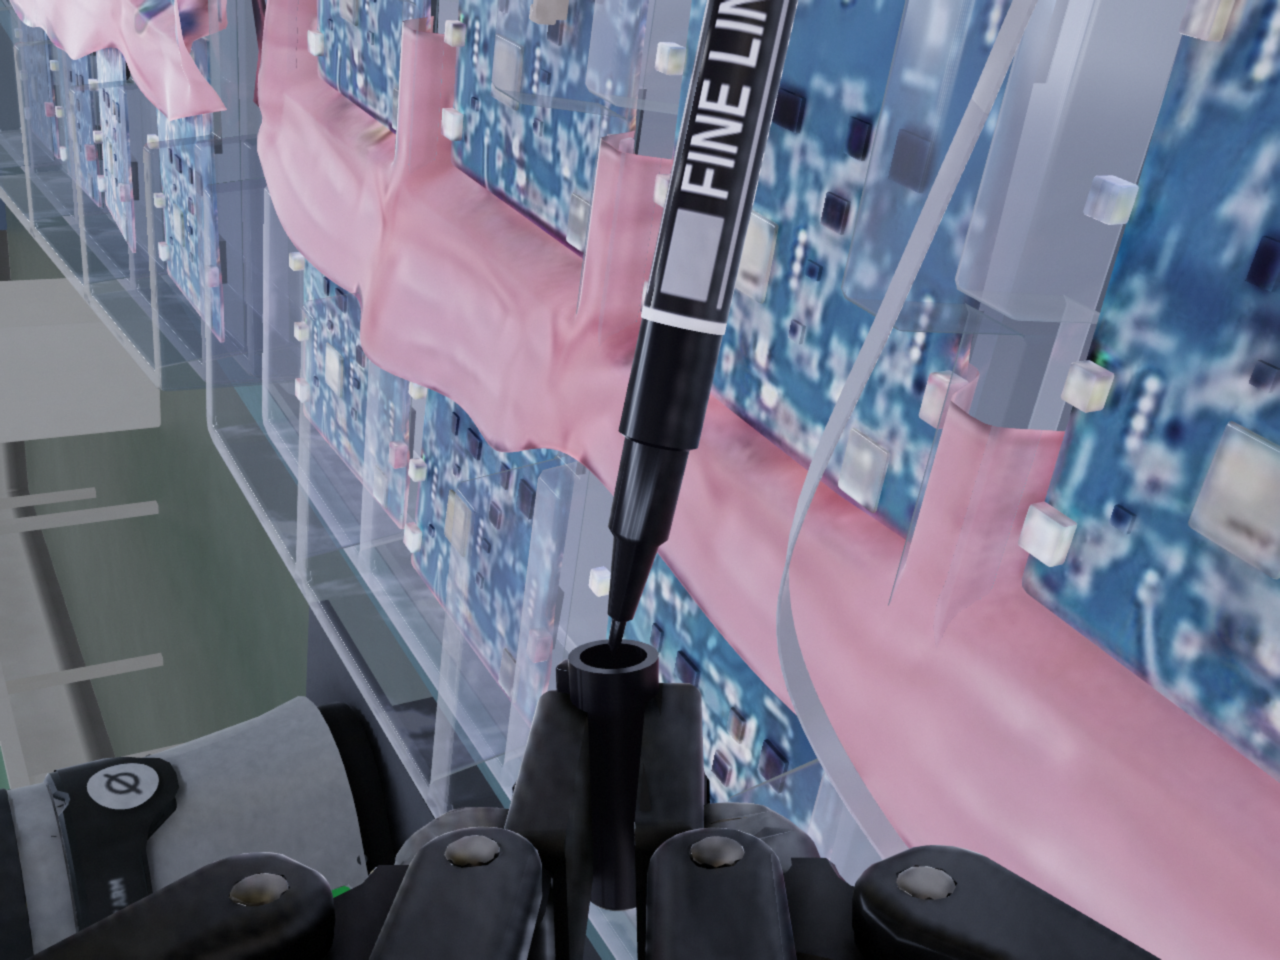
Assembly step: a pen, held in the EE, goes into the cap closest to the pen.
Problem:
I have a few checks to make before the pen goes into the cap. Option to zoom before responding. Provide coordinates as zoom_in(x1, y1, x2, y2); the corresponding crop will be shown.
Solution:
zoom_in(460, 440, 740, 720)
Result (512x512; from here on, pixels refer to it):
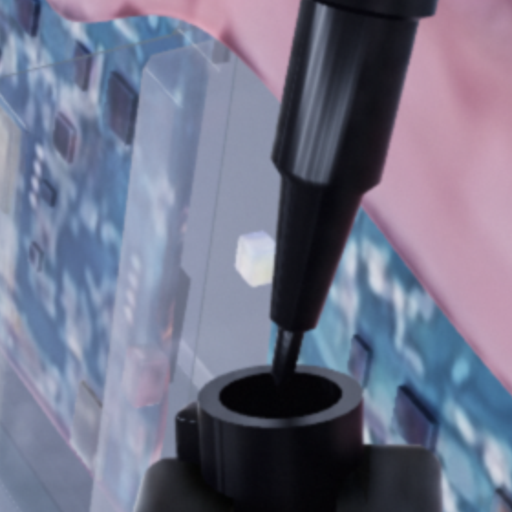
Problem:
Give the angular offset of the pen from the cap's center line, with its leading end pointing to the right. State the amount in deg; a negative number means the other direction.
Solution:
-13.4
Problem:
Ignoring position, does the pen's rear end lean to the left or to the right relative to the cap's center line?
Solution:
right
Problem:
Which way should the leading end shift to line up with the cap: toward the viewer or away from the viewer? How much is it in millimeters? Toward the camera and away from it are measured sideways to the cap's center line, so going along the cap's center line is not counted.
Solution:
0.5 mm toward
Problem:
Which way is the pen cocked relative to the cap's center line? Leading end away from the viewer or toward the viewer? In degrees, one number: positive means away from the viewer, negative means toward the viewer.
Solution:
-4.6
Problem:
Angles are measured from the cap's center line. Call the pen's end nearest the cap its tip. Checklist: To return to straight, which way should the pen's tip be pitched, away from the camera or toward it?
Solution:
The tip should be pitched 4.6° away from the camera.
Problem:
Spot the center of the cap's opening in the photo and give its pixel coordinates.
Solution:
(280, 396)
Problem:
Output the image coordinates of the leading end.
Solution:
(279, 385)
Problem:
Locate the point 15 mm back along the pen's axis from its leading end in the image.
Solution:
(326, 169)
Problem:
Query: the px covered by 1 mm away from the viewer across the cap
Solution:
6.1
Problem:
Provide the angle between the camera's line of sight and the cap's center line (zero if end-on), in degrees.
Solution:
66.6
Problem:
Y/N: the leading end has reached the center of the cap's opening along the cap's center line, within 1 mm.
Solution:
yes
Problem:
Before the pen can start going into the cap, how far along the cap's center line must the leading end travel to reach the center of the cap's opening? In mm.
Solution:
0.5 mm
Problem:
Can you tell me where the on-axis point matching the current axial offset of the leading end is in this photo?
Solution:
(280, 388)
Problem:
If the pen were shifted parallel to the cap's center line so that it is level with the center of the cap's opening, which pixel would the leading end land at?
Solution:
(279, 393)
